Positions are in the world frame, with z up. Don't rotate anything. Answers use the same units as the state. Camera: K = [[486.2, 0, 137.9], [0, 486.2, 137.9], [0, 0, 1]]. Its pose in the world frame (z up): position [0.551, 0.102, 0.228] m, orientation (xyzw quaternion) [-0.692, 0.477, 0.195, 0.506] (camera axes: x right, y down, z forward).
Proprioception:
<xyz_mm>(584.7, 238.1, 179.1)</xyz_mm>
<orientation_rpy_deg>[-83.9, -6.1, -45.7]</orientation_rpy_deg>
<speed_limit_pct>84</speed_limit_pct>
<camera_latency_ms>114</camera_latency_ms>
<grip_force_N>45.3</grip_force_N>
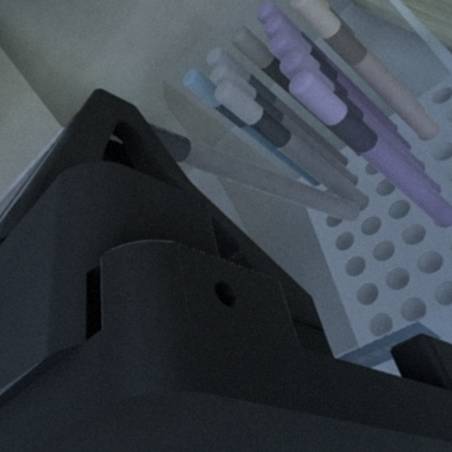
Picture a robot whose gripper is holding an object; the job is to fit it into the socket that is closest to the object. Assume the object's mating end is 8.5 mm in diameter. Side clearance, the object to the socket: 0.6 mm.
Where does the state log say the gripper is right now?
(584.7, 238.1, 179.1)
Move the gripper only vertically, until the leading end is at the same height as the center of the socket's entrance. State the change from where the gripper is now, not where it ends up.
(0.0, 0.0, -10.8)
